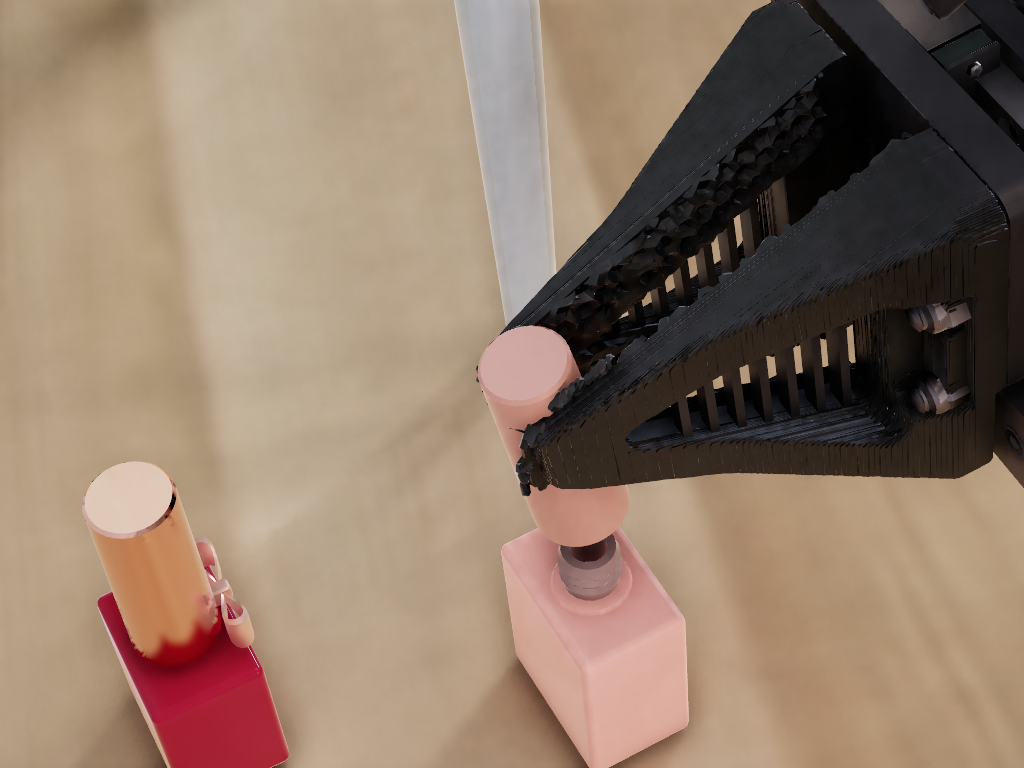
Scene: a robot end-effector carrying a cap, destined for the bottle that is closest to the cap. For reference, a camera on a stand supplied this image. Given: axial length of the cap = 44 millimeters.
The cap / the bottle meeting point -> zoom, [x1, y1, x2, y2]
[420, 340, 710, 630]
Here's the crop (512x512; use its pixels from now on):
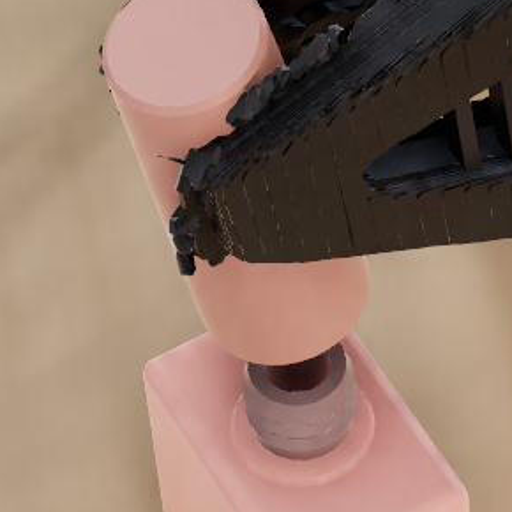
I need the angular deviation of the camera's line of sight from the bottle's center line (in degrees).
34.7
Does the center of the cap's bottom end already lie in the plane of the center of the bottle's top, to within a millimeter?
No
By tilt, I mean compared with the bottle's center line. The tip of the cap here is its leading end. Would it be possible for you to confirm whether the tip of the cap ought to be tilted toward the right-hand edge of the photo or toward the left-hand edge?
It ought to be tilted toward the left-hand edge.
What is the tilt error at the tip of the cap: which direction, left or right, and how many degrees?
Right, 9.0°
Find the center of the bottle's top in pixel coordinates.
(296,364)
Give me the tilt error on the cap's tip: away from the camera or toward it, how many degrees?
Away from the camera, 3.9°
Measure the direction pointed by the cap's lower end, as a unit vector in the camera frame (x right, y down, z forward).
[0.23, 0.55, 0.80]
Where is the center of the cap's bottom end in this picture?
(283,288)
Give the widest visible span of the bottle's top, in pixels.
102
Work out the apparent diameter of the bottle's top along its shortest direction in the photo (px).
84
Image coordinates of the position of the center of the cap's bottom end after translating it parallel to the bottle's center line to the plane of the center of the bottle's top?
(289,349)
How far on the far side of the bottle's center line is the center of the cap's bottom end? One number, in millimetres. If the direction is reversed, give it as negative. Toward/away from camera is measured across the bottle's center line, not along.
1.9
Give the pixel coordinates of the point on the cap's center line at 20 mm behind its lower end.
(240,181)
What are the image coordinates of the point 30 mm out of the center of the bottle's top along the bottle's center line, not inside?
(280,183)
